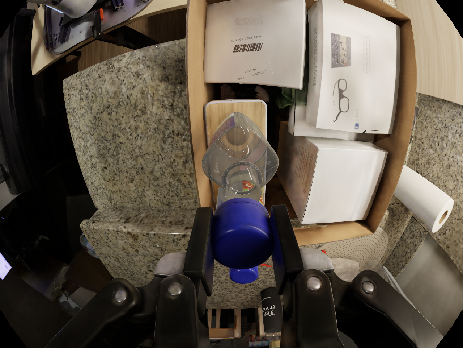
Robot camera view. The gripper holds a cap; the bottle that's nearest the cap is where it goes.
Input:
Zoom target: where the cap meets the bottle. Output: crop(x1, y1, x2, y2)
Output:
crop(170, 140, 330, 300)
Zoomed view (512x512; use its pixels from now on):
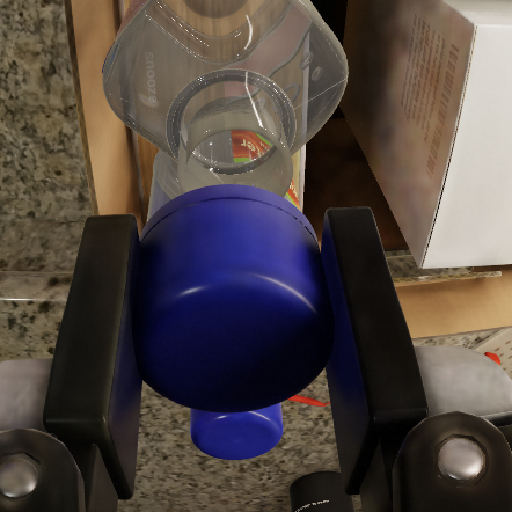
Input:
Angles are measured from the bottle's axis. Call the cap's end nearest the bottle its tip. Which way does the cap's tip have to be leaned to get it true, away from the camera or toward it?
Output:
Toward
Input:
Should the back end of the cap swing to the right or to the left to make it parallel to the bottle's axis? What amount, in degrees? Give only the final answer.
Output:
Right, 1 degree
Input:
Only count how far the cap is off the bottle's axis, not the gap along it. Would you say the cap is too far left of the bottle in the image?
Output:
Yes
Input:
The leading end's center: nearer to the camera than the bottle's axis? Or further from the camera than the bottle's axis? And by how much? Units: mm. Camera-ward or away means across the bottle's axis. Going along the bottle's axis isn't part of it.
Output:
Nearer, 3.9 mm
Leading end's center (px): (227, 260)
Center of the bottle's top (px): (235, 174)
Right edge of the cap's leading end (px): (318, 253)
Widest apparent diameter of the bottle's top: 117 px
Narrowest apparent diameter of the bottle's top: 97 px
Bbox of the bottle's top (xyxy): [178, 122, 293, 220]
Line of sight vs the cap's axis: 39 degrees
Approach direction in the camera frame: [0.00, -0.43, 0.90]
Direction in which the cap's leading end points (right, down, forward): [0.02, -0.41, 0.91]
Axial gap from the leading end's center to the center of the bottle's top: 33.2 mm
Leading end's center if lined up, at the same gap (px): (245, 276)
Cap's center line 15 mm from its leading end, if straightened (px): (231, 325)
